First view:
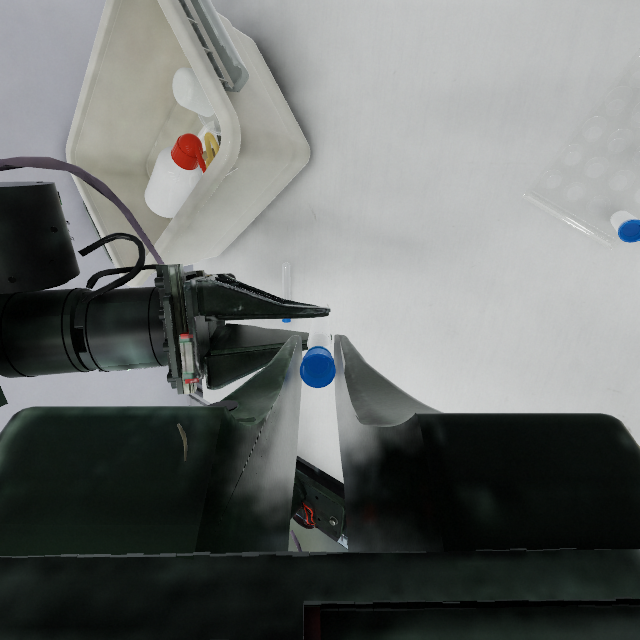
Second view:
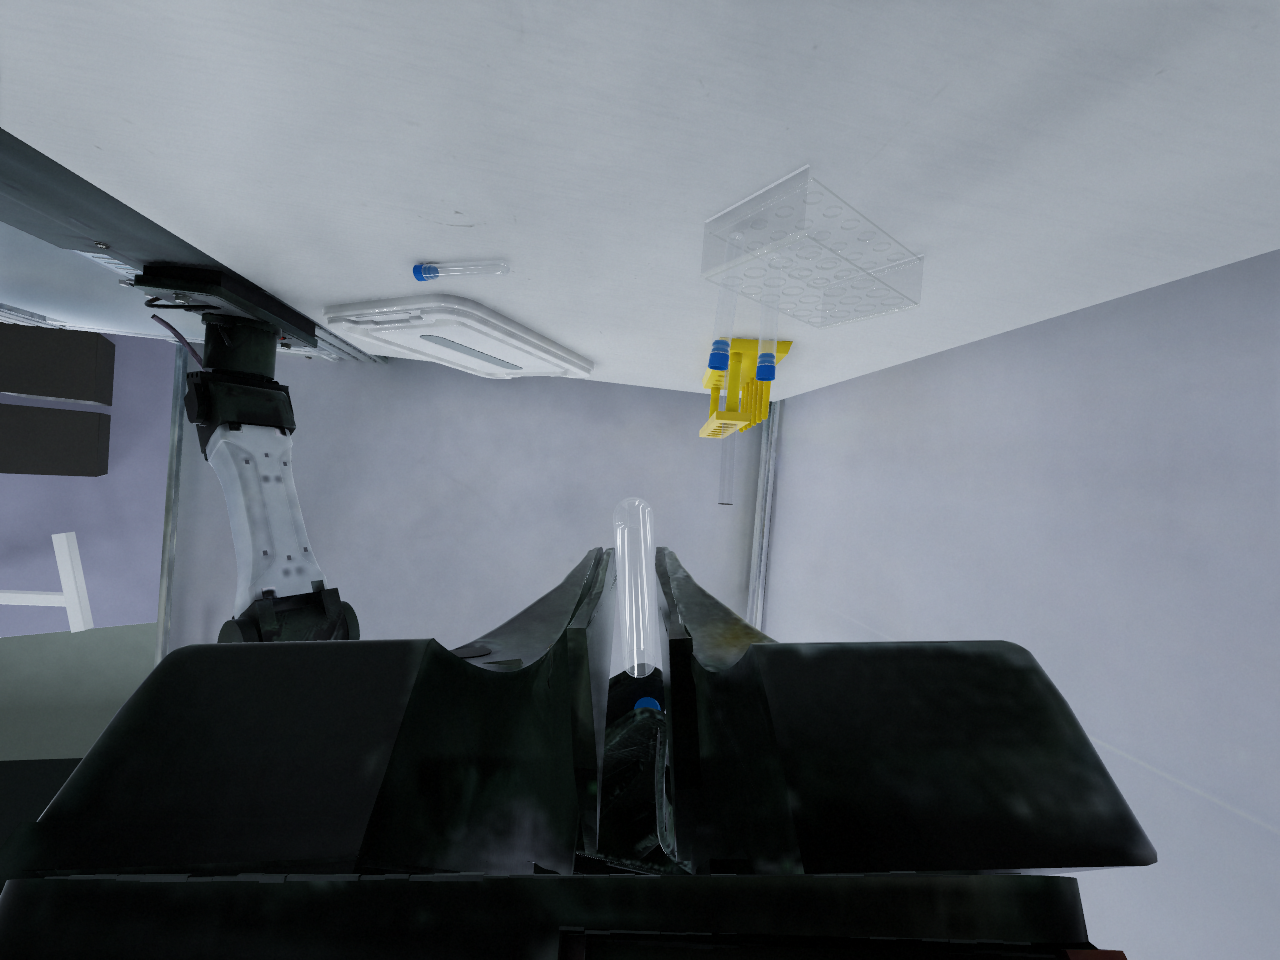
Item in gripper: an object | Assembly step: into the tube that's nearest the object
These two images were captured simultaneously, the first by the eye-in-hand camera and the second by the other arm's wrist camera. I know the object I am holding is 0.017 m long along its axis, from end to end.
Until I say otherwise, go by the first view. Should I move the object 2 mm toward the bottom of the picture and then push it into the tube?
Yes. It's already straight, so go ahead.
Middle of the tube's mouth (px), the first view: [319, 343]
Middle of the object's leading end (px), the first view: [318, 358]
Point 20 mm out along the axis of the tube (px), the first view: [318, 354]
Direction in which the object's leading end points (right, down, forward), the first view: [0.01, -0.17, 0.98]
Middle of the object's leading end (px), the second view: [647, 708]
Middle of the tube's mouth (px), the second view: [639, 662]
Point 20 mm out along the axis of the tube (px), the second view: [640, 691]
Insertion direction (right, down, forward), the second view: [-0.02, -0.80, -0.59]
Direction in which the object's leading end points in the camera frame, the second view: [-0.02, -0.81, -0.59]
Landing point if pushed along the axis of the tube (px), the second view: [645, 661]
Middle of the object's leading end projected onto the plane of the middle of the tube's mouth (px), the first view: [319, 339]
